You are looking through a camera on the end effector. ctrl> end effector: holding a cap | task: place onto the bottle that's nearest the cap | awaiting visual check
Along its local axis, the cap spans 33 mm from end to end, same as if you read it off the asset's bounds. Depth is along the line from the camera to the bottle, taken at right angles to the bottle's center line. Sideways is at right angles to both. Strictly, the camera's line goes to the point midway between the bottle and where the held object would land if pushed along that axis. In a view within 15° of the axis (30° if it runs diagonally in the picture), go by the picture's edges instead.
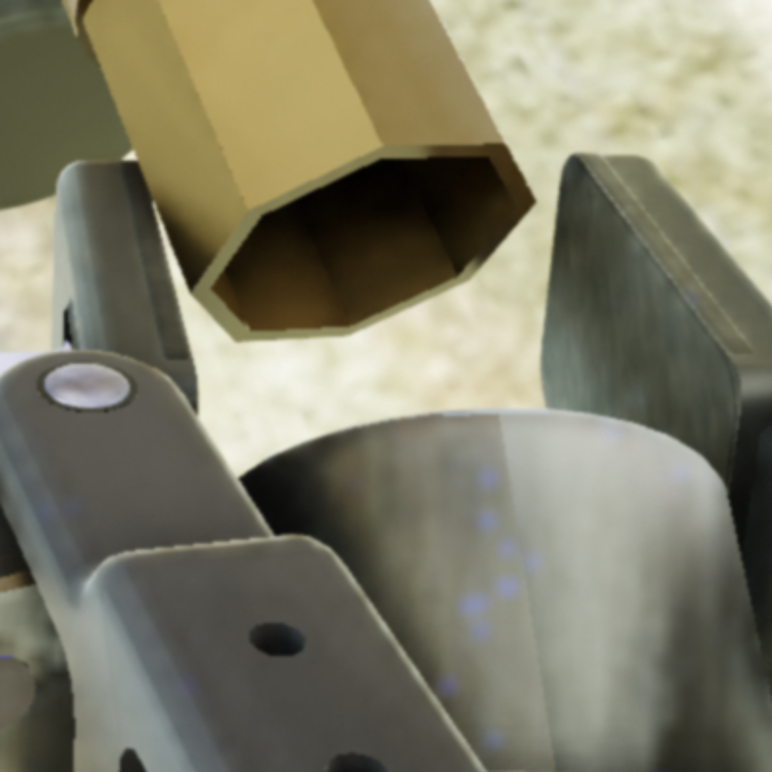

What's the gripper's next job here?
Tilt the cap's tail end 15° right, pivoting on its leading end. Move the cap 1 mm right and 7 mm away from the camera. Then push it straight on.
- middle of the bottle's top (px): [365, 247]
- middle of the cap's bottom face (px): [458, 499]
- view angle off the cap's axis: 69°
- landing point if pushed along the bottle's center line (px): [326, 208]
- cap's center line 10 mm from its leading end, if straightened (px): [527, 651]
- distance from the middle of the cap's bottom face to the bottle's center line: 8 mm
